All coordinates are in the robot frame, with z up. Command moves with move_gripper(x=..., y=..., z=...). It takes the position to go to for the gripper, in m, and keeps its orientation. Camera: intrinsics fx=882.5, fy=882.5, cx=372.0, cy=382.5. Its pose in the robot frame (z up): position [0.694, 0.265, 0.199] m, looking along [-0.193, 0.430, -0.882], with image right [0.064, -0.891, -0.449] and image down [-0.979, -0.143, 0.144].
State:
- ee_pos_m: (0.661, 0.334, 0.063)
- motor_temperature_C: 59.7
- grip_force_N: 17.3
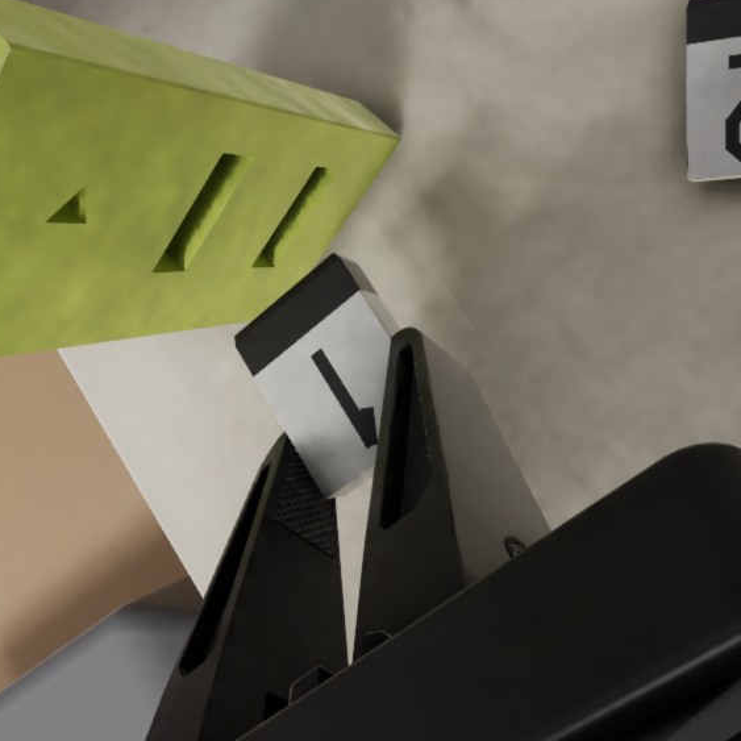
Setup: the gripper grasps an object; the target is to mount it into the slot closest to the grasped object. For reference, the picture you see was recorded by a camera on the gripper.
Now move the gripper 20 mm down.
move_gripper(x=0.661, y=0.334, z=0.043)
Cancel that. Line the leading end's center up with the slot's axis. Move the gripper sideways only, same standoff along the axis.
move_gripper(x=0.660, y=0.335, z=0.061)
